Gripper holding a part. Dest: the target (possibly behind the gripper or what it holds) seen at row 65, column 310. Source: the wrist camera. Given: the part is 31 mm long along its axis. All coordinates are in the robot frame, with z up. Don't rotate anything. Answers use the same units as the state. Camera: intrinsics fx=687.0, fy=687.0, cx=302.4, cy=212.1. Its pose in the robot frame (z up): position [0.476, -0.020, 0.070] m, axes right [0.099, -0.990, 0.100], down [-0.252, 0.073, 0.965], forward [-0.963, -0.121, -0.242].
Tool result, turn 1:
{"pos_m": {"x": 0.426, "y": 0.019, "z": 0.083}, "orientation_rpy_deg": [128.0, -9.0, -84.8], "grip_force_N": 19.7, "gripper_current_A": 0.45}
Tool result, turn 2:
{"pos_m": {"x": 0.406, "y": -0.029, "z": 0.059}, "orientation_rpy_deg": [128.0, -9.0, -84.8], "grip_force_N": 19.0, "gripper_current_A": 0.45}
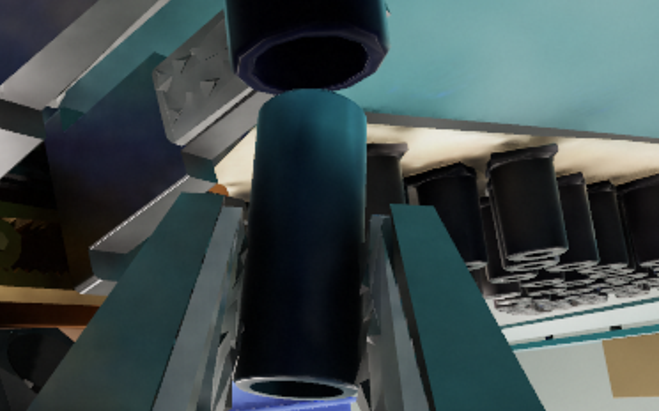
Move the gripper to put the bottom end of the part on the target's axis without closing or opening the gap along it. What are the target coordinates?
{"x": 0.405, "y": -0.030, "z": 0.059}

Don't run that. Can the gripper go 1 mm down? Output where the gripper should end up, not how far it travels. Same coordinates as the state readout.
{"x": 0.406, "y": -0.029, "z": 0.058}

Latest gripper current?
0.45 A

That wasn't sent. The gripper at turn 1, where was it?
{"x": 0.426, "y": 0.019, "z": 0.083}
